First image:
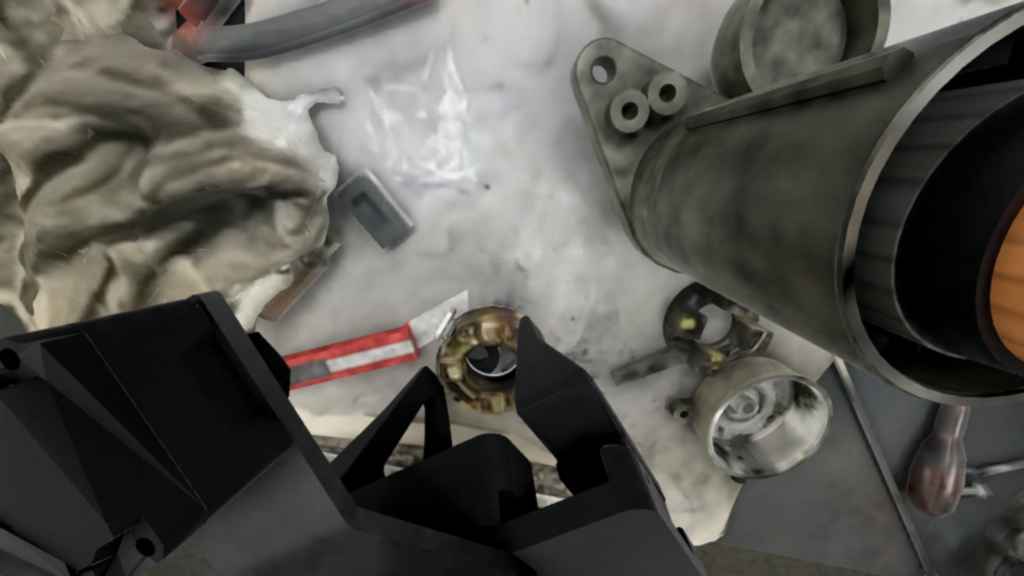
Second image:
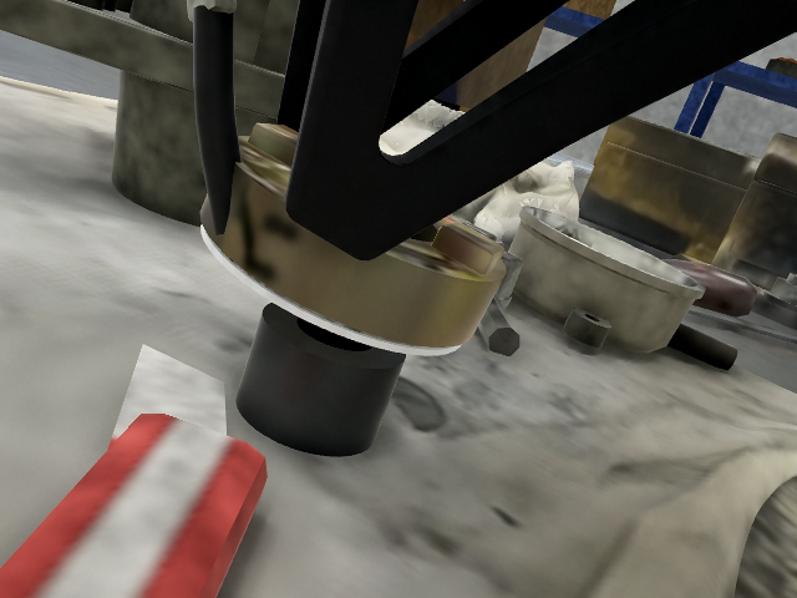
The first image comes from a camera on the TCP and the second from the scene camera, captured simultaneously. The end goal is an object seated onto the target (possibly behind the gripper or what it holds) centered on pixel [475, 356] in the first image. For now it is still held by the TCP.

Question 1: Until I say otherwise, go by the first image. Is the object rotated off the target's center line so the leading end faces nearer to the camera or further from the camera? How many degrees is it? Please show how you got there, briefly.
Leading end at (493, 351)
50 mm back along its center line: (490, 421)
If it were straight, that would be at (490, 409)
The difference has a component of 12.3 px further from the camera
At about 2.23 px/mm, that's 12.3 / 2.23 = 5.5 mm
Its tail end leans asin(5.5 / 50) = 6° that way, so its leading end points nearer to the camera
So: 6 degrees nearer
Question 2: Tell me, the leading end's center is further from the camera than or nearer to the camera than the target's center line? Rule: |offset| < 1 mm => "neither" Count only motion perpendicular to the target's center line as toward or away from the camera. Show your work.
The first image: leading end at (493, 351), target at (475, 356)
The second image: leading end at (337, 276), target at (335, 331)
Let g be the gap along the axis, d the offset away from the first image's camera, and s the offset to the right in the first image
s ≈ 9.2 mm
In the first image it looks -3.6 mm out along the axis: 0.46 g + 0.89 d - 0.04 s = -3.6
In the second image it looks 9.8 mm out along the axis: 0.94 g - 0.13 d + 0.32 s = 9.8
Solving: g = 6.3 mm, d = -6.9 mm
So: nearer
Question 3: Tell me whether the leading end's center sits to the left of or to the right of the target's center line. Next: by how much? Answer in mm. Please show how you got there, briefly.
Leading end at (493, 351), target at (475, 356)
Gap along the axis ≈ 6.4 mm
Pushed straight on, it lands at (493, 346)
Its miss has a component of 17.4 px to the right
Scale that way ≈ 1.9 px/mm
Offset = 17.4 / 1.9 = 9.2 mm
So: 9.2 mm right
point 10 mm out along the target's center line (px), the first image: (473, 365)
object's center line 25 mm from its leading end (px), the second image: (395, 153)
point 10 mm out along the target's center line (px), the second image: (353, 279)
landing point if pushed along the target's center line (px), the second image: (327, 307)
